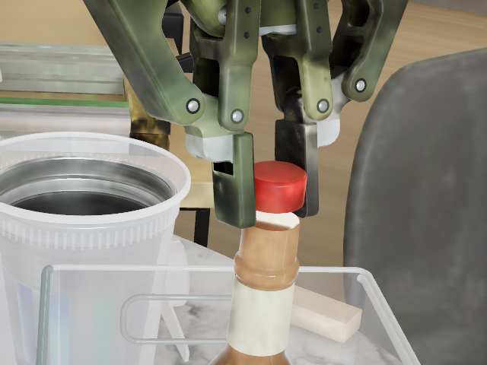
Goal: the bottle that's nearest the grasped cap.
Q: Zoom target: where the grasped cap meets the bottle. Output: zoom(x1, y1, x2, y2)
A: zoom(220, 150, 320, 250)
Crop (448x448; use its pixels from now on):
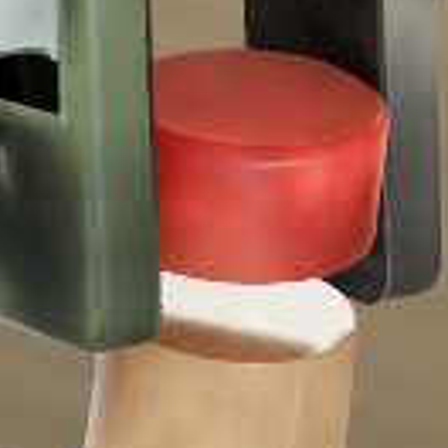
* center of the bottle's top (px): (231, 306)
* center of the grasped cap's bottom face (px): (237, 226)
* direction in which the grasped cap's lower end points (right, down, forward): [-0.04, 0.92, 0.38]
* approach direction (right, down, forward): [-0.09, 0.92, 0.39]
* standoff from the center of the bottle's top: 6.4 mm
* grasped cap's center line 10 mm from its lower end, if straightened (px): (248, 122)
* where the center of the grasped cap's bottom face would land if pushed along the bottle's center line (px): (230, 292)
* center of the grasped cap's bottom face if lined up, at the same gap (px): (238, 240)
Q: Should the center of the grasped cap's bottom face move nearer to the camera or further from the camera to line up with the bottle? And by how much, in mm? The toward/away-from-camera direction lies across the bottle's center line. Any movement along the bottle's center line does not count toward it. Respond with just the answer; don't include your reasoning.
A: nearer, 2.9 mm
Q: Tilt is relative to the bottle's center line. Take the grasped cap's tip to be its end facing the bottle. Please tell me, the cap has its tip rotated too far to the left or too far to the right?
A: Too far to the right.
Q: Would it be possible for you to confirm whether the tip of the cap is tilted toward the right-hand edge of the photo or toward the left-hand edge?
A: It is tilted toward the right-hand edge.
